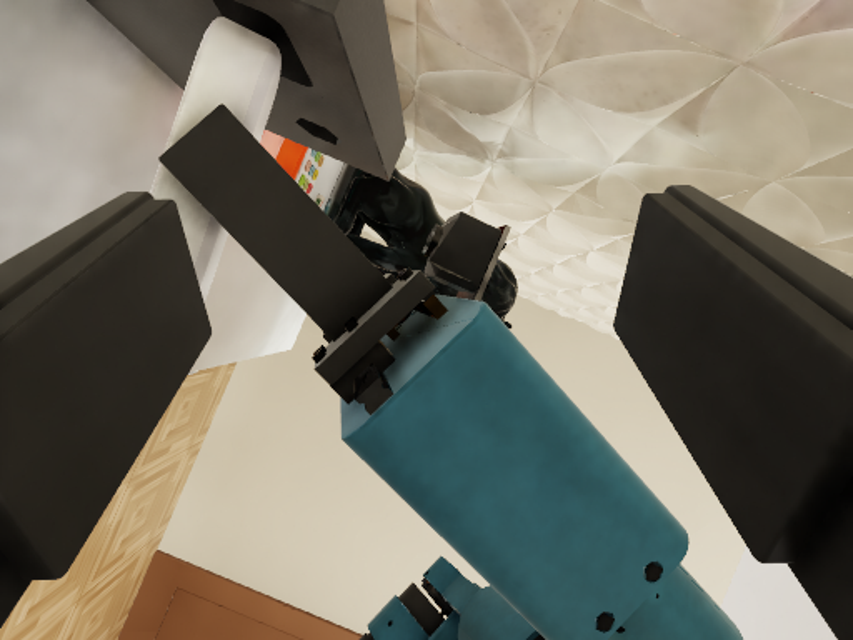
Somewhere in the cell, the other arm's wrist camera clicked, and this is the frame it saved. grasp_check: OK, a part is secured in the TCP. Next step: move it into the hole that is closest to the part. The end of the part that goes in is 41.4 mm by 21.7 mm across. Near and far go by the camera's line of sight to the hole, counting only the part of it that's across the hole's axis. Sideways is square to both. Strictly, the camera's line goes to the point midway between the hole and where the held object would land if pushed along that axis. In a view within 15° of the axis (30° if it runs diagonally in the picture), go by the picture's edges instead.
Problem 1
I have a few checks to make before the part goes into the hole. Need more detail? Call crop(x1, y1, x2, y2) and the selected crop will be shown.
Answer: crop(70, 0, 430, 360)
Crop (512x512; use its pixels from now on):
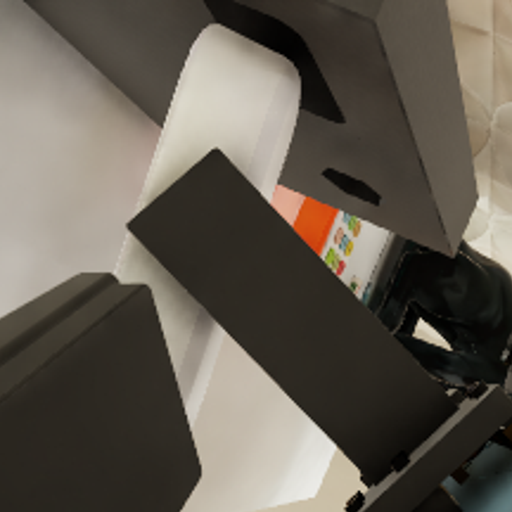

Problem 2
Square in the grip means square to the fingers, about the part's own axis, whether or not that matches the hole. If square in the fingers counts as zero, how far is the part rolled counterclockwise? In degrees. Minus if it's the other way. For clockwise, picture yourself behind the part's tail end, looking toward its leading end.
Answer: -8

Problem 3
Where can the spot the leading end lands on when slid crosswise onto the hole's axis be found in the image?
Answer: (273, 76)

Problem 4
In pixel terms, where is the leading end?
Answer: (259, 56)

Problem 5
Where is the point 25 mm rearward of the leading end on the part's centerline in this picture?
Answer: (224, 159)

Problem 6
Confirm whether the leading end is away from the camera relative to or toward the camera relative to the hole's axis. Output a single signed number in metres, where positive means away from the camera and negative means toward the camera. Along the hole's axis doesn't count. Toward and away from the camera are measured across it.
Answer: -0.007

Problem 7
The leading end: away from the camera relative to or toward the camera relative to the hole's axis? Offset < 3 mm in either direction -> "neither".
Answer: toward

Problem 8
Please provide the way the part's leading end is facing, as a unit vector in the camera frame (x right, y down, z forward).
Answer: [0.33, -0.94, -0.03]

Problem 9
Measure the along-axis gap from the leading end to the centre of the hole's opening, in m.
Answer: 0.003

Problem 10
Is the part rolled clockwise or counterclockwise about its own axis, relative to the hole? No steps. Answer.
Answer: clockwise

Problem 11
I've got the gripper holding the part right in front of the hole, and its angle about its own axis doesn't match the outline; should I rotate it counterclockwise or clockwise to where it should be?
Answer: Rotate it 20° counterclockwise.

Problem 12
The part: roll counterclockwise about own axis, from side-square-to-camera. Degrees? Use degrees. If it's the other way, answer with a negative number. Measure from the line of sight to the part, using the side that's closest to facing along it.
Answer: +9

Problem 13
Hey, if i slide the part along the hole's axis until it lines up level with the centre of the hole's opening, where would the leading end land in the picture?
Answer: (264, 44)

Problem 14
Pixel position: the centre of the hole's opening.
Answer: (278, 64)

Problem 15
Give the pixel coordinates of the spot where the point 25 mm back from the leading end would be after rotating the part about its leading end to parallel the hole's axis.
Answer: (217, 155)

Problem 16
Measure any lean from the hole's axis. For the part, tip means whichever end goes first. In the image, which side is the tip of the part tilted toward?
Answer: Left

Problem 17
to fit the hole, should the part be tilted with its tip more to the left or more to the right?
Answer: right
